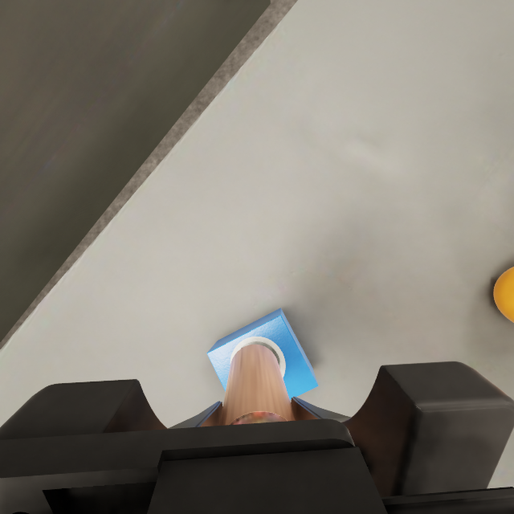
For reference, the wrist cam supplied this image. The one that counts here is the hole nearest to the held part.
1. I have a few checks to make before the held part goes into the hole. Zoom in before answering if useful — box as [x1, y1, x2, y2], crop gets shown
[180, 330, 320, 470]
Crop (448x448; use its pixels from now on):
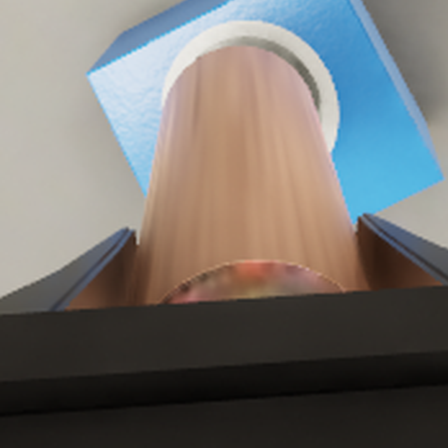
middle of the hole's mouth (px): (248, 110)
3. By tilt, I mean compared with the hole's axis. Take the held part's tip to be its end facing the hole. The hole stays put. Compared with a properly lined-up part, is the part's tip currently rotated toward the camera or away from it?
The tip is rotated 2° away from the camera.
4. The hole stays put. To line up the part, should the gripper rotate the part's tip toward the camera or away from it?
Rotate the tip 2° toward the camera.
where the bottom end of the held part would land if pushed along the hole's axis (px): (245, 97)
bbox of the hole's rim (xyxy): [176, 36, 322, 185]
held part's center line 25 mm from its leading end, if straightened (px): (227, 169)
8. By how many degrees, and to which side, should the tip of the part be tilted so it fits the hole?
8° to the right
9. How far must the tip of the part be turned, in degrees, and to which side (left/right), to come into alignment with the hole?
8 degrees, right
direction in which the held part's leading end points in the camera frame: [-0.04, 0.05, 1.00]
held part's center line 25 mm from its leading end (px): (241, 169)
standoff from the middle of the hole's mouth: 18.3 mm
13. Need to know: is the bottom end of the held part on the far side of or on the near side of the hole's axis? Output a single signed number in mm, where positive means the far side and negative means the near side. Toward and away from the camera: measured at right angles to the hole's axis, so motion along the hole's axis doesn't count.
-3.7
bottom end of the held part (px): (238, 124)
